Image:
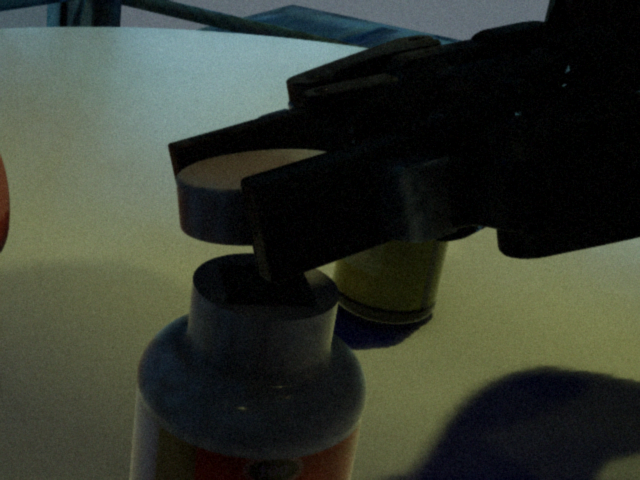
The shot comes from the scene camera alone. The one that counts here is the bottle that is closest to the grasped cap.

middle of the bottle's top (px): [266, 284]
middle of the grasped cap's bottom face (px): [268, 219]
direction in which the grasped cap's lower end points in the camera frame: [0.06, 0.95, 0.30]
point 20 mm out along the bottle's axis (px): [277, 206]
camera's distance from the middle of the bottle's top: 21.8 cm
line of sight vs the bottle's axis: 64 degrees
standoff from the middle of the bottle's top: 16.5 mm
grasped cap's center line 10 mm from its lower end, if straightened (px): [273, 178]
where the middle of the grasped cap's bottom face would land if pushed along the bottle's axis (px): [259, 283]

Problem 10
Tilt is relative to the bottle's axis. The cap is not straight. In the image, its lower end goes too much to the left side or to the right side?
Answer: right

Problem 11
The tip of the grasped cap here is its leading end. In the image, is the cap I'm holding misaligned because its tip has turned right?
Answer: Yes

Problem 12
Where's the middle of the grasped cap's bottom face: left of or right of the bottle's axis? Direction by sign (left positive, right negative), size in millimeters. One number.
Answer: +1.7

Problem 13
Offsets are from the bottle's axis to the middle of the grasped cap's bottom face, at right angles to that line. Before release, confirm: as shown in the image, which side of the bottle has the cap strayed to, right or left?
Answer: Left

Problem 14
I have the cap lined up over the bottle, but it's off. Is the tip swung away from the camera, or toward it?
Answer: Toward the camera.

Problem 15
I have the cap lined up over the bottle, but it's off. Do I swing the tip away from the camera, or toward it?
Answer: Away from the camera.
